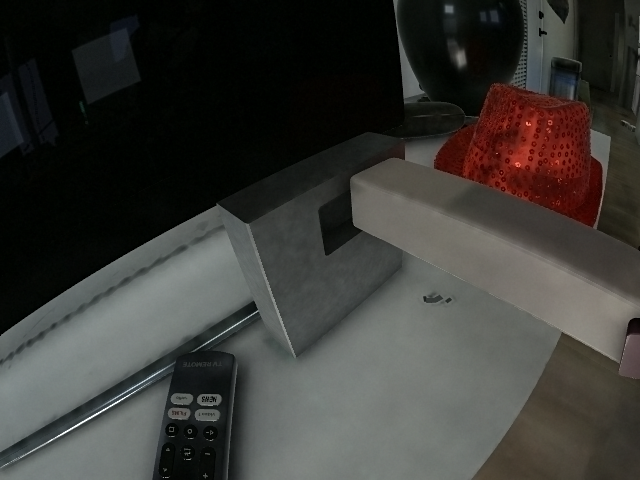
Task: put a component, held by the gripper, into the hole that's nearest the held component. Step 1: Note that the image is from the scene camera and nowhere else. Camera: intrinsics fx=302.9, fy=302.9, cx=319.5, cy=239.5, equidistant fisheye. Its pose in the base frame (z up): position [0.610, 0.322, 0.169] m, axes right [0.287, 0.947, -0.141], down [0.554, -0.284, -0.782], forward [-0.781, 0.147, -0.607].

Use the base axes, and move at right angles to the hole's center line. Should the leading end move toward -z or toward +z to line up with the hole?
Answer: -z
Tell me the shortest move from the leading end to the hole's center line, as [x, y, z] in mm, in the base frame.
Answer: [6.7, -13.9, -8.6]
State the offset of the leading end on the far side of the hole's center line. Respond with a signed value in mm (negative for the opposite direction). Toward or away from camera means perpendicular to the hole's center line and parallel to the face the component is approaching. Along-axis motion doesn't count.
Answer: 6
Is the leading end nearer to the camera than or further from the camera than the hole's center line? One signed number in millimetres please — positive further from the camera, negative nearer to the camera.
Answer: 6
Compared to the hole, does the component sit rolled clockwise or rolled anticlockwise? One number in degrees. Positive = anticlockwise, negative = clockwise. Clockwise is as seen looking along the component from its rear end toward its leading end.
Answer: -2
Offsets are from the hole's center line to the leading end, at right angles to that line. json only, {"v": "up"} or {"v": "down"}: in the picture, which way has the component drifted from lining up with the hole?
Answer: {"v": "up"}
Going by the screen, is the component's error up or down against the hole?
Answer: The error is up on the screen.
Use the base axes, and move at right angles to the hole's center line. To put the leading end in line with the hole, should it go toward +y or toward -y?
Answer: -y
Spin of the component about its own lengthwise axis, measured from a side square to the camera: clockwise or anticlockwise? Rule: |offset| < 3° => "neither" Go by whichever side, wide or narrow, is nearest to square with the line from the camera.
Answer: Anticlockwise
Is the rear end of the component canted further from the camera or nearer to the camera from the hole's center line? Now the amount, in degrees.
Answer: 1° nearer
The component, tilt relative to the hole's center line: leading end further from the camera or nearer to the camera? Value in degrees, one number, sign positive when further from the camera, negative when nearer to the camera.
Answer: 1
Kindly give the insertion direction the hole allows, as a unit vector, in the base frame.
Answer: [-0.90, -0.43, 0.00]
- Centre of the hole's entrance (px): (348, 216)
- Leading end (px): (372, 189)
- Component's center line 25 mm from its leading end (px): (414, 205)
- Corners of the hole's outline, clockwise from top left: (317, 208), (371, 176), (373, 223), (325, 257)
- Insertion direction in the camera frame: [-0.67, -0.38, 0.64]
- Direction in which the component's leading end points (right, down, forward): [-0.65, -0.38, 0.66]
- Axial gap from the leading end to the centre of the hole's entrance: 2 mm
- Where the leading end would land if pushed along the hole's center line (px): (368, 188)
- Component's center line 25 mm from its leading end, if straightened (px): (414, 205)
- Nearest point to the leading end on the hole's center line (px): (352, 218)
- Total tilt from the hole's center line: 1°
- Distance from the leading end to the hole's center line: 18 mm
